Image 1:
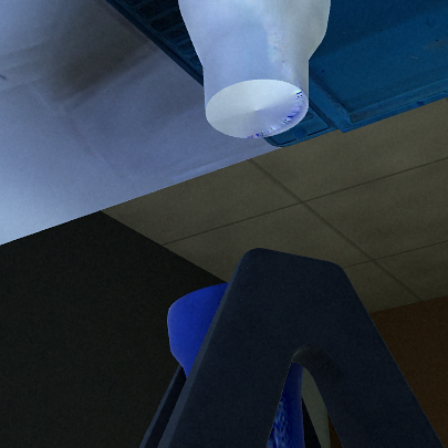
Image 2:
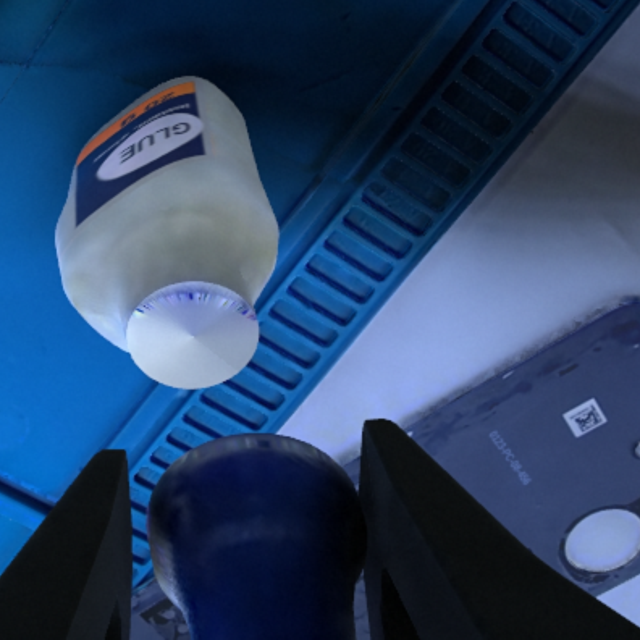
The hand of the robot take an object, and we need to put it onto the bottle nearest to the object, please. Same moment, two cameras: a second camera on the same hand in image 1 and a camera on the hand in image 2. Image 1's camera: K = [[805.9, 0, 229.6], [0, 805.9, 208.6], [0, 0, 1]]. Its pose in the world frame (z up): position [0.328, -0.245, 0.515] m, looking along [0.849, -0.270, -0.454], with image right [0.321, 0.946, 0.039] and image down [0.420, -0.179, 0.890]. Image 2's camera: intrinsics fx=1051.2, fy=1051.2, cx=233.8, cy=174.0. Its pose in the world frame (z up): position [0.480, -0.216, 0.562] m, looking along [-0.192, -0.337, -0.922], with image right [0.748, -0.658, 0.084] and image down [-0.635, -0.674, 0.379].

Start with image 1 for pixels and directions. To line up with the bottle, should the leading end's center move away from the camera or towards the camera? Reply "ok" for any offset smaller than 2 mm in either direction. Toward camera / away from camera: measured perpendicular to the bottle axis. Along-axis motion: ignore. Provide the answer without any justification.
towards

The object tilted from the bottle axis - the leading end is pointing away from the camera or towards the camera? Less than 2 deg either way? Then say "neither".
neither

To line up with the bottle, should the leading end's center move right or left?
right

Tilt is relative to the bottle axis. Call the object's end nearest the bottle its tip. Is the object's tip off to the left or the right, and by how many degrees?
The left, 3°

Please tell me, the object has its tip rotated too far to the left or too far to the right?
Too far to the left.
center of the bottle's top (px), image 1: [256, 110]
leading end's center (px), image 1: [239, 306]
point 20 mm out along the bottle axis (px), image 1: [263, 219]
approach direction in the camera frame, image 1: [-0.04, -0.89, 0.45]
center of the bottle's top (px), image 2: [192, 337]
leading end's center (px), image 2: [253, 515]
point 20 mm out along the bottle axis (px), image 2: [200, 427]
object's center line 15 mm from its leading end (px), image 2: [269, 616]
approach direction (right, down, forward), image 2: [-0.08, -0.38, 0.92]
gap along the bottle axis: 32.7 mm
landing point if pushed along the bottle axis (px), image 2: [228, 351]
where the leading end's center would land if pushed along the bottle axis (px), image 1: [231, 123]
